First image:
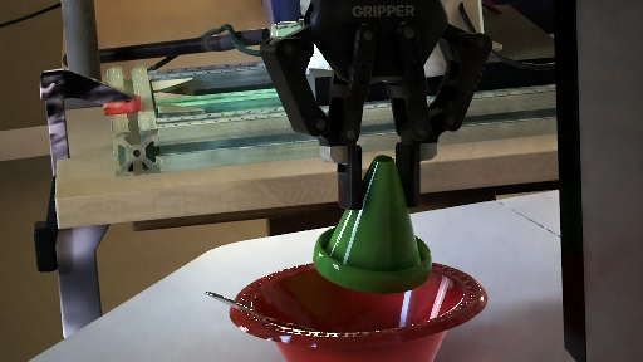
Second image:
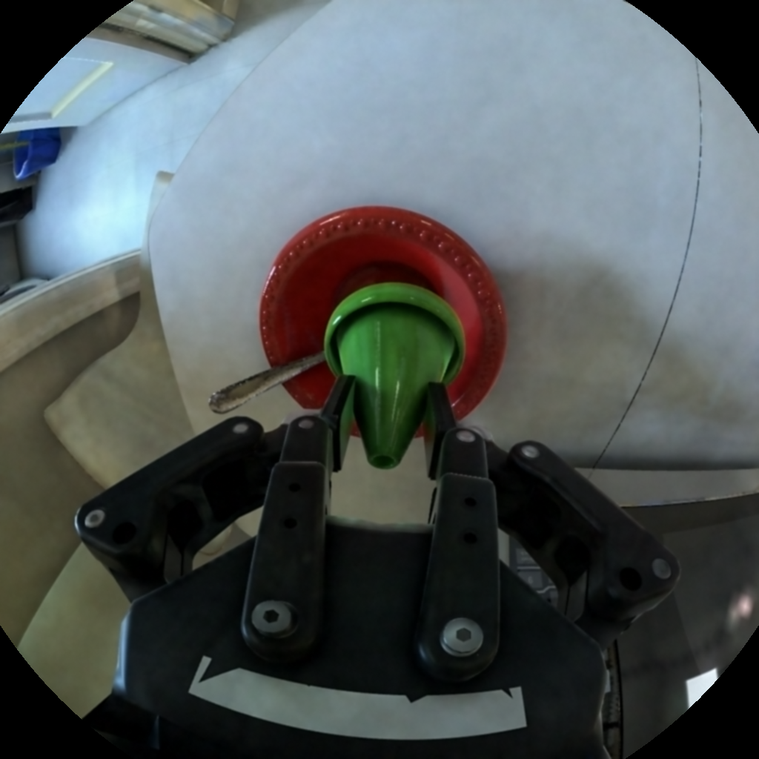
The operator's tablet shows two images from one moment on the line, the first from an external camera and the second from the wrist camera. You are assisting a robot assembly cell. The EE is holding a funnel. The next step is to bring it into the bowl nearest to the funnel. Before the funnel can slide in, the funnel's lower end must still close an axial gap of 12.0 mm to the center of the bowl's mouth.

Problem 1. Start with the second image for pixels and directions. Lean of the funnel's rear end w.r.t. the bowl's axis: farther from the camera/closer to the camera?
farther

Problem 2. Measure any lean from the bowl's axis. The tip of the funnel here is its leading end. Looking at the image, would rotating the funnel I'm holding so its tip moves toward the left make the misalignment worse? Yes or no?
Yes

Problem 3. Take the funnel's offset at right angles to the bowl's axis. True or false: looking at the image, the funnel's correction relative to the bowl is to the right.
False

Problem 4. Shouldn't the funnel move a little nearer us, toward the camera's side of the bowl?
No

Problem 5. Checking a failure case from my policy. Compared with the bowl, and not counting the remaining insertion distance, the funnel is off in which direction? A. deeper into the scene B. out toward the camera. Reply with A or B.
B
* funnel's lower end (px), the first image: (371, 266)
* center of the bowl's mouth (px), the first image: (357, 294)
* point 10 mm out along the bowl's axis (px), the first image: (356, 278)
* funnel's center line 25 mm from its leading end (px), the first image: (376, 228)
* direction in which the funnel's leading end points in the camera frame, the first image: [-0.10, 0.90, 0.42]
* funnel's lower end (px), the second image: (395, 342)
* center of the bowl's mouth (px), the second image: (373, 346)
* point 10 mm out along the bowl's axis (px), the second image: (369, 354)
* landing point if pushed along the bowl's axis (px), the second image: (398, 333)
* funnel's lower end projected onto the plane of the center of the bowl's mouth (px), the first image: (372, 286)

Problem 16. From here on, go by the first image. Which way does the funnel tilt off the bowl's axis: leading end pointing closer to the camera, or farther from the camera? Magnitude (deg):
10° farther

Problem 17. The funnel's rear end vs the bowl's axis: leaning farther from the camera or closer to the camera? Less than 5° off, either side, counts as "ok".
closer
